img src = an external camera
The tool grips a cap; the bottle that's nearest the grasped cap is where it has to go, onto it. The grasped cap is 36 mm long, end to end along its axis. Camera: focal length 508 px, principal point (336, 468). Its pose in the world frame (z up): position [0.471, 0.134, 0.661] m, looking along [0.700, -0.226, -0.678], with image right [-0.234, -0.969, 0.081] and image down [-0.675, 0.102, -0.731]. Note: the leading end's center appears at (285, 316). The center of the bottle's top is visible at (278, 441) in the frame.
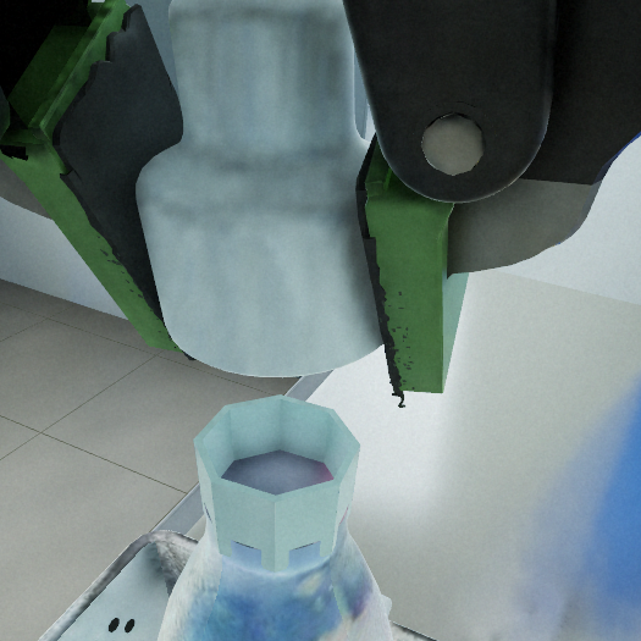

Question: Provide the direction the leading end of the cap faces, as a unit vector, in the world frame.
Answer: [0.02, -0.08, -1.00]

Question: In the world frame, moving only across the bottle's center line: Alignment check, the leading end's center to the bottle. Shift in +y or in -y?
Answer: +y

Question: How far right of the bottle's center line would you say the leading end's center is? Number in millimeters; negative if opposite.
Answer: 1.0

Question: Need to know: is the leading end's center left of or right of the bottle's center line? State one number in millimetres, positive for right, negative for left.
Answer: 1.0

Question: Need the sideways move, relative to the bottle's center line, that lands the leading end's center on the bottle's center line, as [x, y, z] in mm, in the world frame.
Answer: [-2.9, 1.4, 0.0]

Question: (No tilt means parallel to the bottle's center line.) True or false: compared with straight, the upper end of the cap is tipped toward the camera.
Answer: True

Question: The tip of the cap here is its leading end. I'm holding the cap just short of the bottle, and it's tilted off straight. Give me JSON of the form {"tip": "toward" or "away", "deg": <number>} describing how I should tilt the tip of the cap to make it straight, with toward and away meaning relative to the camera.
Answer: {"tip": "toward", "deg": 1.7}

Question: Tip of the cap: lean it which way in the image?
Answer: Left

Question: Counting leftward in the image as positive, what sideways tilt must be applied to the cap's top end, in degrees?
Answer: -4.5°

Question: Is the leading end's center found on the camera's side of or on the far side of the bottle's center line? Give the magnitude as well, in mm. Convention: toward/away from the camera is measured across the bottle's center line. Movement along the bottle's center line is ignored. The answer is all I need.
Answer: far side, 3.1 mm

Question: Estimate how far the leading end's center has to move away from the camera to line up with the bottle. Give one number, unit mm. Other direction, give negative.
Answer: -3.1
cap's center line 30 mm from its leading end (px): (266, 66)
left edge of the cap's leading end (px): (169, 319)
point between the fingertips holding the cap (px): (304, 324)
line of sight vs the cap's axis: 61.9°
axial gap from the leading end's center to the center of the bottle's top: 22.4 mm
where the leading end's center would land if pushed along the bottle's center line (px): (283, 431)
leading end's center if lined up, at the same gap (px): (278, 325)
